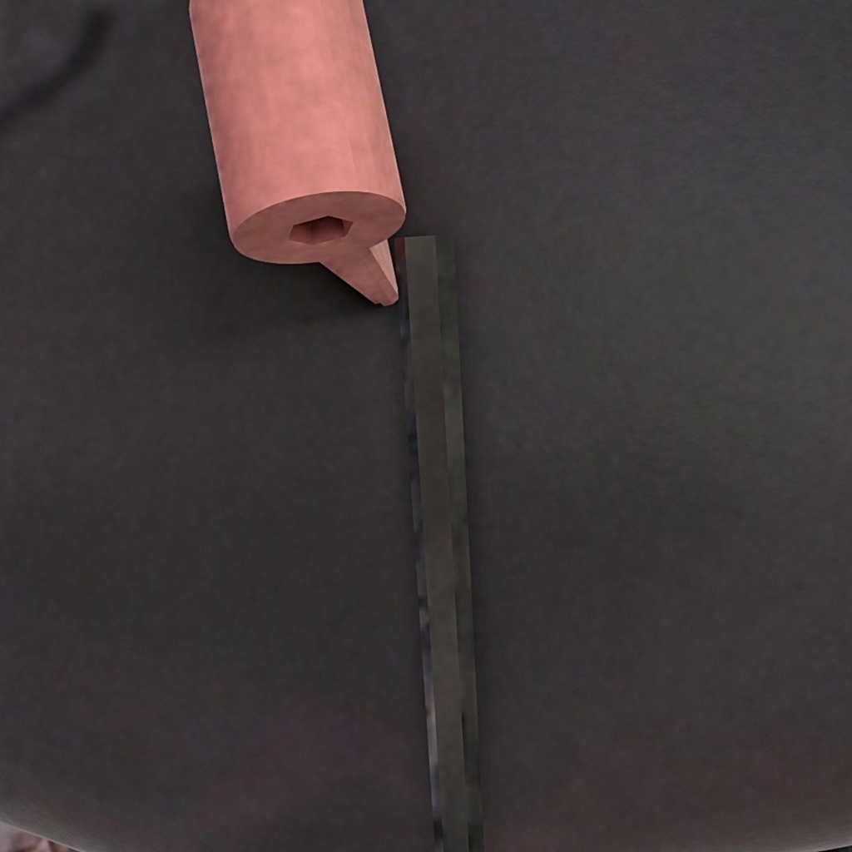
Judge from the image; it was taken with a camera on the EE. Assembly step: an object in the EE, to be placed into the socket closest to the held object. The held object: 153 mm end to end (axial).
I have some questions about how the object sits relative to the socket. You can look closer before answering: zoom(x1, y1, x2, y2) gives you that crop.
zoom(250, 150, 670, 570)
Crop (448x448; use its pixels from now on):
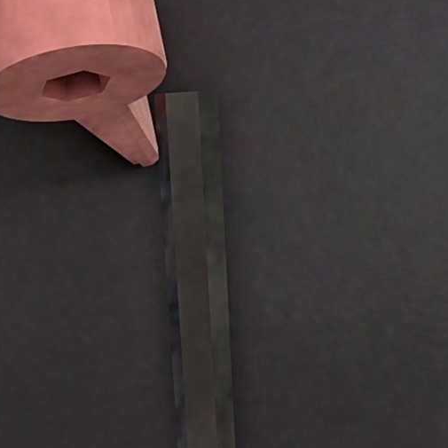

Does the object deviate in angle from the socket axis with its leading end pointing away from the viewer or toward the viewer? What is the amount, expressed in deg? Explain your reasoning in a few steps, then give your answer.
If it were straight, the object would be seen about 70° from end-on
It's seen about 89° from end-on
Its tail end leans 89 - 70 = 19° away from the viewer, so its leading end points toward the viewer
Final answer: toward, 19°

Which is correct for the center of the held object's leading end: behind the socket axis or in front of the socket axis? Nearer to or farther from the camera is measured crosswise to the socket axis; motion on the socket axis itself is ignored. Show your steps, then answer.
Leading end at (185, 92), socket at (75, 86)
Gap along the axis ≈ 3.2 mm
Pushed straight in, it lands at (178, 57)
Its miss has a component of 9.1 px toward the viewer
Scale that way ≈ 4.45 px/mm
Offset = 9.1 / 4.45 = 2.0 mm
Final answer: in front

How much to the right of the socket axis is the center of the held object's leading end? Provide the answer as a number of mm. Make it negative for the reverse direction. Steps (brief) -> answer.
Leading end at (185, 92), socket at (75, 86)
Gap along the axis ≈ 3.2 mm
Pushed straight in, it lands at (178, 57)
Its miss has a component of 106.5 px to the right
Scale that way ≈ 11.36 px/mm
Offset = 106.5 / 11.36 = 9.4 mm
Final answer: 9.4

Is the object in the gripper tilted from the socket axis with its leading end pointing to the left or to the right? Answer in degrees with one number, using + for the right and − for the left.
8
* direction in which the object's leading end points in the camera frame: [-0.06, -0.97, -0.23]
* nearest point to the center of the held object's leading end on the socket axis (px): (82, 121)
